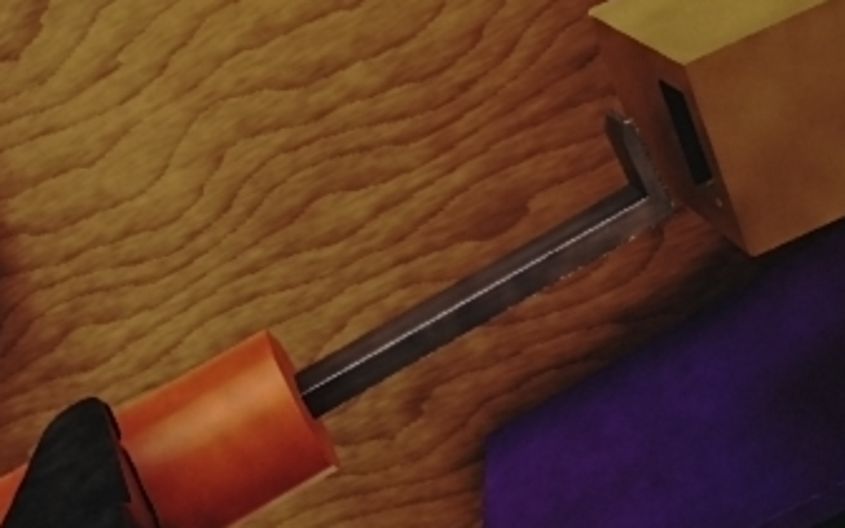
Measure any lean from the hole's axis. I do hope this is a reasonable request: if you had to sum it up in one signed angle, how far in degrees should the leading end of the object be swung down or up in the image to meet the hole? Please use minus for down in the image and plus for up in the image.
-5°

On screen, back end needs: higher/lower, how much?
Higher, 5°

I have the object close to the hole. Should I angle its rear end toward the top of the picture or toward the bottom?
Top

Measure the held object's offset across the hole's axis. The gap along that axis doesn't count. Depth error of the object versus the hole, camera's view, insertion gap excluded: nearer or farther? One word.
farther

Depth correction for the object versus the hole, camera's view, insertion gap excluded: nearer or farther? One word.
nearer

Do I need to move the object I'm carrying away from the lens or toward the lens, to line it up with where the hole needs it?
I need to move it toward the lens.
